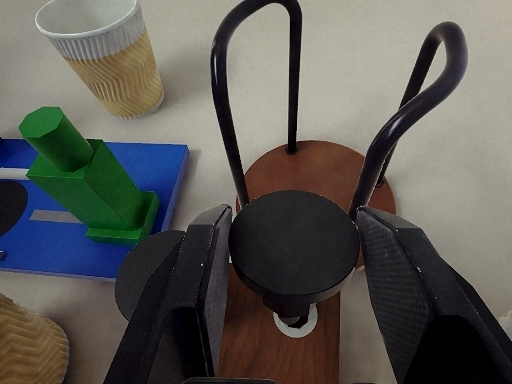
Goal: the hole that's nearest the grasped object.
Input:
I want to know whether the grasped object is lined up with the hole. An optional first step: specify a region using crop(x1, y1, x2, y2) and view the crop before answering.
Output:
crop(240, 260, 340, 360)
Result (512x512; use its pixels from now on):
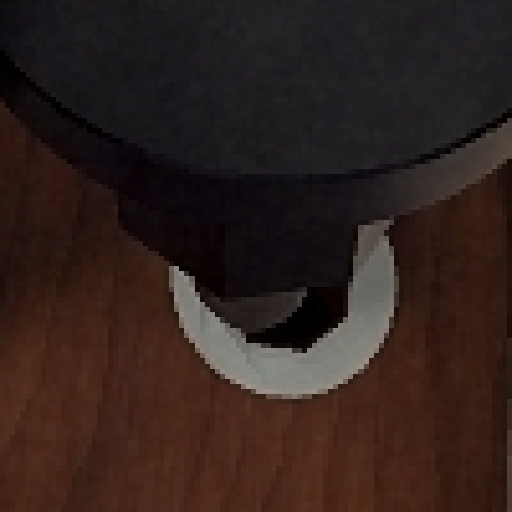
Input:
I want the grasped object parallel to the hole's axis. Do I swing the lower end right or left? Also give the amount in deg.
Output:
right, 2°
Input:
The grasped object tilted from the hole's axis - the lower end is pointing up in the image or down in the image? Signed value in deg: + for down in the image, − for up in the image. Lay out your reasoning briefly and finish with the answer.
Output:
Lower end at (249, 289)
30 mm back along its center line: (258, 109)
If it were straight, that would be at (248, 201)
The difference has a component of 95.1 px up in the image
At about 14.26 px/mm, that's 95.1 / 14.26 = 6.7 mm
Its back end leans asin(6.7 / 30) = 13° that way, so its lower end points down in the image
=> 13
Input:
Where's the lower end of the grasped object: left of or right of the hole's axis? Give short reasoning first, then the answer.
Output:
Lower end at (249, 289), hole at (283, 275)
Gap along the axis ≈ 6.9 mm
Pushed straight in, it lands at (249, 305)
Its miss has a component of 35.9 px left
Scale that way ≈ 11.26 px/mm
Offset = 35.9 / 11.26 = 3.2 mm
=> left
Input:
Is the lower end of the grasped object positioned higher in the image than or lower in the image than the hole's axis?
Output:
lower
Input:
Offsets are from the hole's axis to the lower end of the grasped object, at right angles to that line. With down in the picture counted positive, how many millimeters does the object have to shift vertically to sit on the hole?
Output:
-2.5 mm
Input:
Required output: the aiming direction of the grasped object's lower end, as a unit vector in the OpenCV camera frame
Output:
[0.05, 0.71, 0.70]
